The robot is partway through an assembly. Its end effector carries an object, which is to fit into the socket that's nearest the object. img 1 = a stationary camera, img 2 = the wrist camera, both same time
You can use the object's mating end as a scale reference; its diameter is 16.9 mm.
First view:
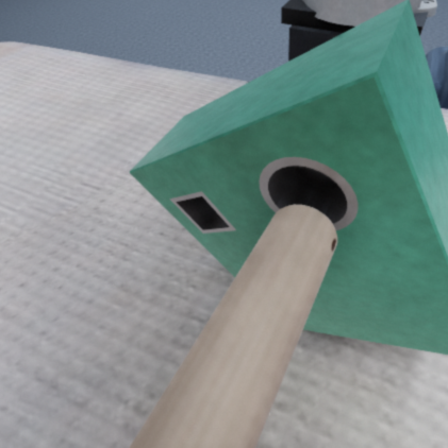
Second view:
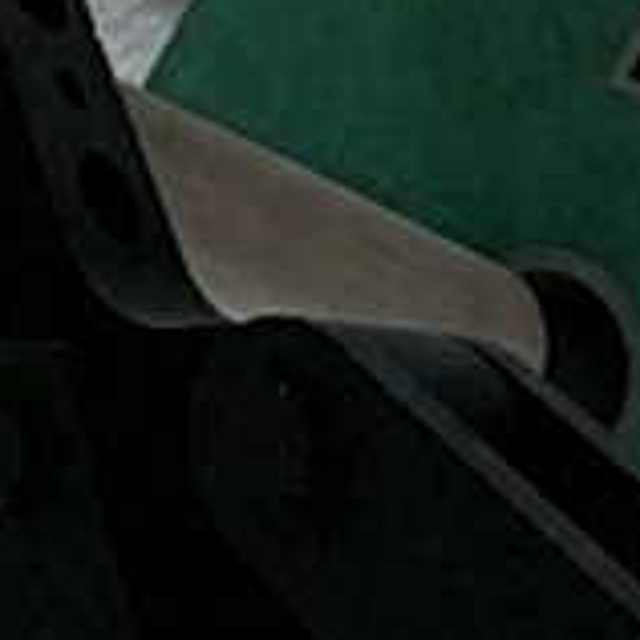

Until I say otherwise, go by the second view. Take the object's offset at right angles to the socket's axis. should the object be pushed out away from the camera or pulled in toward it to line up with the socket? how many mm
pulled in toward the camera, 3 mm
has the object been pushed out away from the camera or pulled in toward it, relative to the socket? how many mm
pushed out away from the camera, 3 mm
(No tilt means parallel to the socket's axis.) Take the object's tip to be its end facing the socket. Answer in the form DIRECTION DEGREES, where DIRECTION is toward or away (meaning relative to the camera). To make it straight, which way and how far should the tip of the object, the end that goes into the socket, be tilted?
toward 4.9
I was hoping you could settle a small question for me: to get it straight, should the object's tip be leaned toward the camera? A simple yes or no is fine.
Yes
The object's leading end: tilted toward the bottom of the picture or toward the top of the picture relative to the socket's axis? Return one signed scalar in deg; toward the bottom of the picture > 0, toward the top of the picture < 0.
-2.8
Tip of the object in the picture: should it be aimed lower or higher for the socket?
lower
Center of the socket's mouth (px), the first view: [306, 198]
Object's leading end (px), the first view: [306, 226]
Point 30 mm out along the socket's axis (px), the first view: [258, 298]
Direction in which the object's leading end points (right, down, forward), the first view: [0.42, -0.66, 0.62]
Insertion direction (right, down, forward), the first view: [0.40, -0.73, 0.55]
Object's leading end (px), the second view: [488, 337]
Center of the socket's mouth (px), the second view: [545, 361]
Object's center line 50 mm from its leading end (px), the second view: [261, 239]
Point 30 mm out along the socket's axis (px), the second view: [408, 285]
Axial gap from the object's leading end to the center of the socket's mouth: 7 mm
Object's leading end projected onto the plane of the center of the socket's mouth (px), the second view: [519, 355]
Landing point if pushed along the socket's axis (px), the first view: [315, 206]
